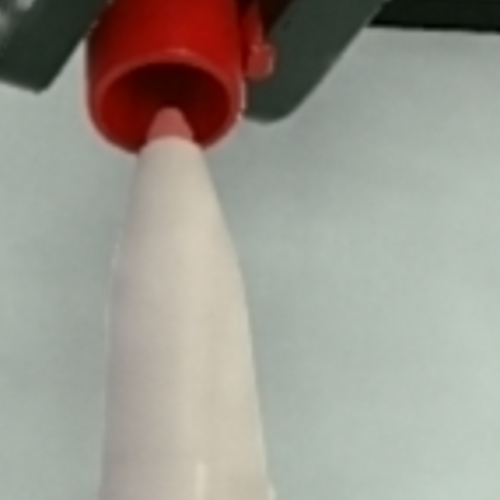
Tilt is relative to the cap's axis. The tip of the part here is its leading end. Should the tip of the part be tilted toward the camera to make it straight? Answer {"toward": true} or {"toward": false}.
{"toward": true}

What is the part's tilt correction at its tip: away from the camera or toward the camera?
The tip needs 3° toward the camera.

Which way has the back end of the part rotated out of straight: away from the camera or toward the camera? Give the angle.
Toward the camera, 3°
